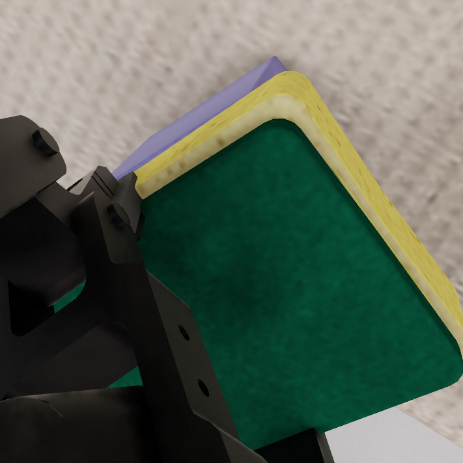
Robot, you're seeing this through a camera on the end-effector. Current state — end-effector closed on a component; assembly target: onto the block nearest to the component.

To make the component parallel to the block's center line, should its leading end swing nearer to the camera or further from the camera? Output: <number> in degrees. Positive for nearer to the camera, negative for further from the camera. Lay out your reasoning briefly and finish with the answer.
If it were straight, the component would be seen about 30° from end-on
It's seen about 35° from end-on
Its tail end leans 35 - 30 = 5° further from the camera, so its leading end points nearer to the camera
Final answer: -5
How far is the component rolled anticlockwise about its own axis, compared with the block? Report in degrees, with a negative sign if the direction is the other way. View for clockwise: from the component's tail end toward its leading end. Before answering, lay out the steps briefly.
Across its leading end, its midline runs from (131,171) to (290,373)
Matched to the block, that would run from (132,170) to (289,373)
So it's rolled about 1° anticlockwise
Final answer: 1
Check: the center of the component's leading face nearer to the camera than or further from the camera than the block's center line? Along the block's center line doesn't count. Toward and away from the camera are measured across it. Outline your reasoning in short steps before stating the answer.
Leading end at (213,275), block at (228,232)
Gap along the axis ≈ 36.9 mm
Pushed straight on, it lands at (234,221)
Its miss has a component of 12.2 px nearer to the camera
Scale that way ≈ 2.76 px/mm
Offset = 12.2 / 2.76 = 4.4 mm
Final answer: Nearer
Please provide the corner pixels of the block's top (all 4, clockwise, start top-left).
(82,199), (259,82), (386,268), (202,360)
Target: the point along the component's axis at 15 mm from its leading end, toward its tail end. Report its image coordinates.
(202,308)
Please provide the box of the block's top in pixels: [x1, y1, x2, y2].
[82, 82, 386, 360]
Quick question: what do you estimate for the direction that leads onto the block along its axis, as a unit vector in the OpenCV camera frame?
[0.22, -0.29, 0.93]
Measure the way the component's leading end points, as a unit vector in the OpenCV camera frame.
[0.22, -0.37, 0.90]
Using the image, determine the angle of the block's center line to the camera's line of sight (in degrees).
26
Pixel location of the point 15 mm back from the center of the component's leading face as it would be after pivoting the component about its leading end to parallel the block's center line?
(202,304)
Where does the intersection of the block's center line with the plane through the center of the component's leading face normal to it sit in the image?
(206,288)
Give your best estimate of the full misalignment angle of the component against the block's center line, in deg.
4
